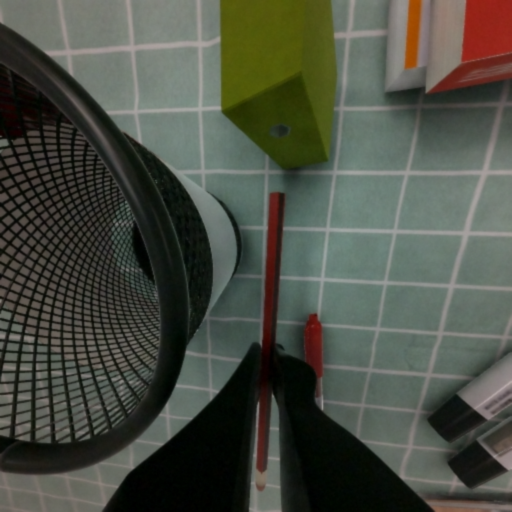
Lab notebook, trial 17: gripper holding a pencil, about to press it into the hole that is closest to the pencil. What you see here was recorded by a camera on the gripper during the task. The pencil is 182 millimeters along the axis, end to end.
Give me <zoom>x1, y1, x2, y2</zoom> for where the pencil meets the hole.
<zoom>180, 80, 350, 250</zoom>
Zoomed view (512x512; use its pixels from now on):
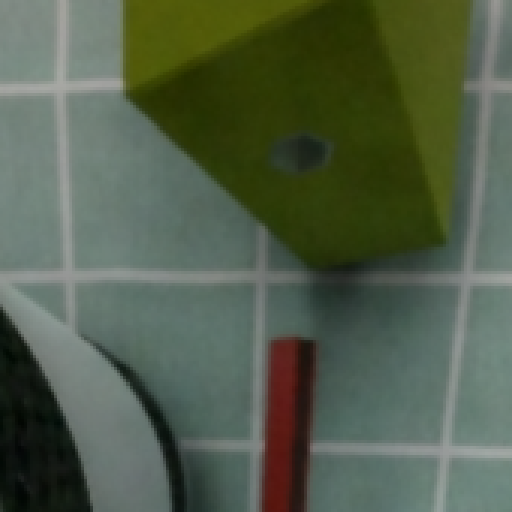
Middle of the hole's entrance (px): (300, 154)
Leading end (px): (292, 343)
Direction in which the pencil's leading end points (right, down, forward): [0.04, -0.98, -0.17]
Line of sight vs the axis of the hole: 61°
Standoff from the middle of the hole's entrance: 26.3 mm
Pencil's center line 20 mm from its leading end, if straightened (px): (285, 476)
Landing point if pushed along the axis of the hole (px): (302, 147)
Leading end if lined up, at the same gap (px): (290, 346)
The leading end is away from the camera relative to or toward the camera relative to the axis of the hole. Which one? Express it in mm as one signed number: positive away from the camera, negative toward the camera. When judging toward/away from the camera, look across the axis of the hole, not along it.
-1.6
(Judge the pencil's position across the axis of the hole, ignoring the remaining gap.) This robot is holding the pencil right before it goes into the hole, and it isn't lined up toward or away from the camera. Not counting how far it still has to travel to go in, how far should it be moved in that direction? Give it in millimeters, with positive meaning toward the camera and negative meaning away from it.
-1.6 mm
